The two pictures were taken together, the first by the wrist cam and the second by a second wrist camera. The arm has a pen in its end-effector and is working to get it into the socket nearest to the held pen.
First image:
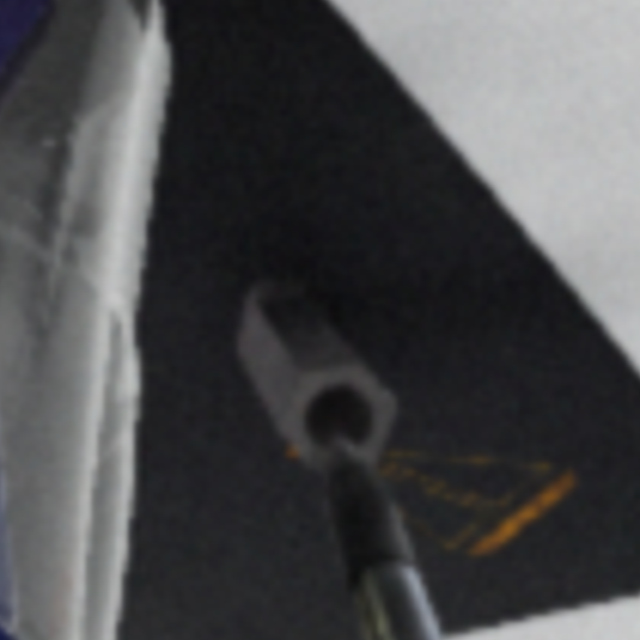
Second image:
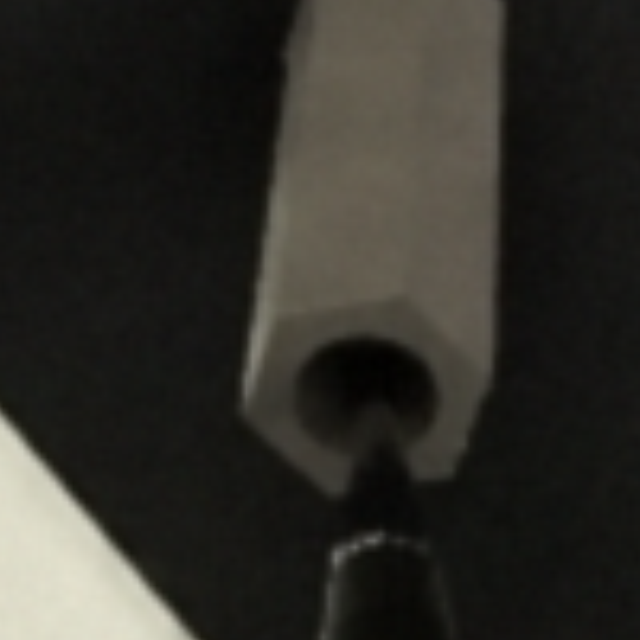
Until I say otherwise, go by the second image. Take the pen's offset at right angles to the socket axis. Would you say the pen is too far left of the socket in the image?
No
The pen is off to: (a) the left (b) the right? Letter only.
b
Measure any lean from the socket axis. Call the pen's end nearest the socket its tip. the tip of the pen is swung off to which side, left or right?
left
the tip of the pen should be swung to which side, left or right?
right
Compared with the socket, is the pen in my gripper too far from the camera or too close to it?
It's too close to the camera.
